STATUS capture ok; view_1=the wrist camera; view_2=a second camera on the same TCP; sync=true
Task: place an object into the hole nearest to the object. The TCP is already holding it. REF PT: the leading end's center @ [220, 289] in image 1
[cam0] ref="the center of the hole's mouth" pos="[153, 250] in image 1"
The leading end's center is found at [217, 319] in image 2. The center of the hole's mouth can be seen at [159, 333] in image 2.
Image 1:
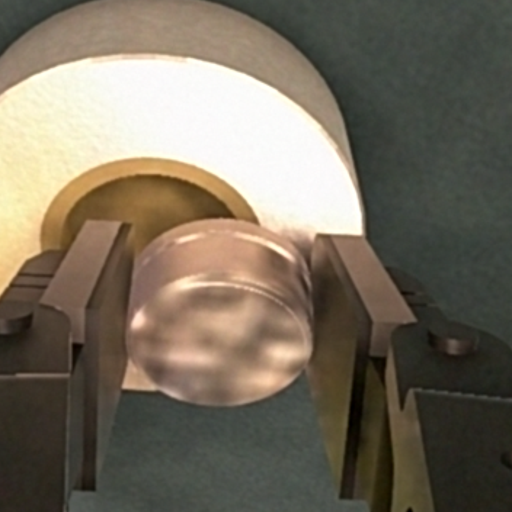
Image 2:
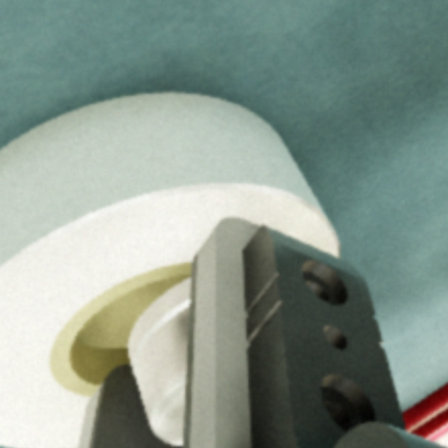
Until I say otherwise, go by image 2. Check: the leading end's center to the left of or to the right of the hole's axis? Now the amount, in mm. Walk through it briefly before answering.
Leading end at [217, 319], hole at [159, 333]
Gap along the axis ≈ 5.2 mm
Pushed straight in, it lands at [206, 291]
Its miss has a component of 58.2 px to the right
Scale that way ≈ 6.35 px/mm
Offset = 58.2 / 6.35 = 9.2 mm
=> 9.2 mm right
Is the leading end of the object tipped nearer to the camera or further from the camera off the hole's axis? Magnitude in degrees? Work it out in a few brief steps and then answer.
If it were straight, the object would be seen about 60° from end-on
It's seen about 61° from end-on
Its tail end leans 61 - 60 = 1° further from the camera, so its leading end points nearer to the camera
=> 1 degree nearer
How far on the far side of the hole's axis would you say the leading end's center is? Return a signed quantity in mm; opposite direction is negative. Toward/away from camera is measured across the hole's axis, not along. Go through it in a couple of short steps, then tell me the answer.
Image 2: leading end at [217, 319], hole at [159, 333]
Image 1: leading end at [220, 289], hole at [153, 250]
Let g be the gap along the axis, d the offset away from image 2's camera, and s the offset to the right in image 2
s ≈ 9.2 mm
In image 2 it looks 1.1 mm out along the axis: 0.86 g + 0.5 d - 0.02 s = 1.1
In image 1 it looks 10.9 mm across the axis (right is positive): -0.73 d + 0.69 s = 10.9
Solving: g = 5.1 mm, d = -6.2 mm
=> -6.2
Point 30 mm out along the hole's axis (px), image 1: [138, 398]
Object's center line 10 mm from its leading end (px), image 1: [220, 335]
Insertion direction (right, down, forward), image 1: [-0.03, -0.60, 0.80]
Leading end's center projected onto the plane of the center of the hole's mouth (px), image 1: [220, 267]
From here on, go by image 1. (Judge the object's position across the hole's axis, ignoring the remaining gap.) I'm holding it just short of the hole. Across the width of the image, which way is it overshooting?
To the right.
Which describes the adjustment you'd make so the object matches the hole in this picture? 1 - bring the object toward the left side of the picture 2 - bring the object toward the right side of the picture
1
